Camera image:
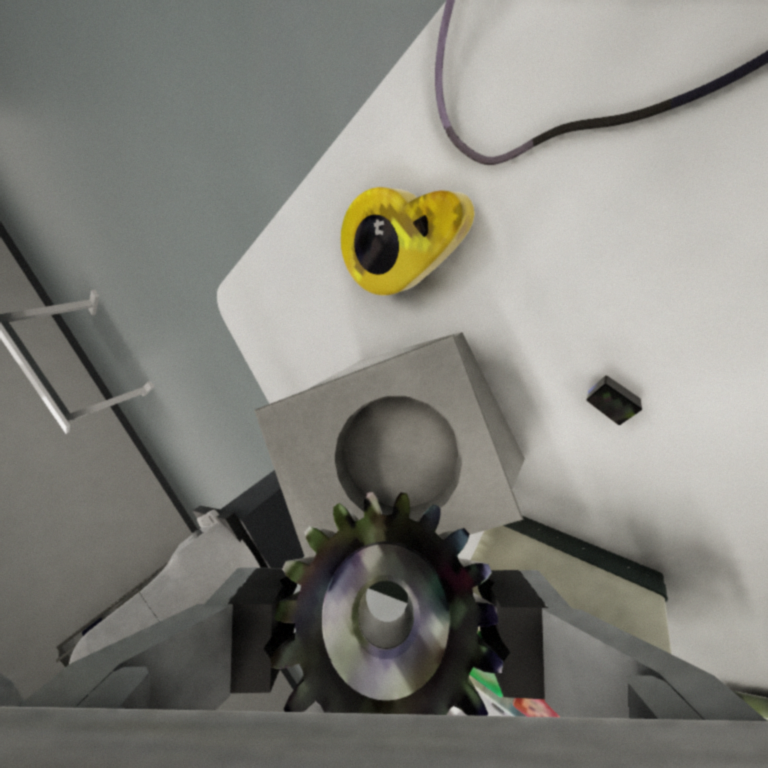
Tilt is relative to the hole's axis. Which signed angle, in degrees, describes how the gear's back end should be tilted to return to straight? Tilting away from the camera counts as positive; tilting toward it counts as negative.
+29°

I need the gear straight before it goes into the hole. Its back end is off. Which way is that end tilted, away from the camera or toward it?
Toward the camera.

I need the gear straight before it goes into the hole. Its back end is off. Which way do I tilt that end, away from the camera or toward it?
Away from the camera.

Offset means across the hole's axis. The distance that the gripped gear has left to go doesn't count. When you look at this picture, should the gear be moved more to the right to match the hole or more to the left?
left

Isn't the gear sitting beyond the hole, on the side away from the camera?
Yes

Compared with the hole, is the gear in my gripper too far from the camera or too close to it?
It's too far from the camera.

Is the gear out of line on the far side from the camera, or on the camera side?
On the far side from the camera, 28.2 mm.
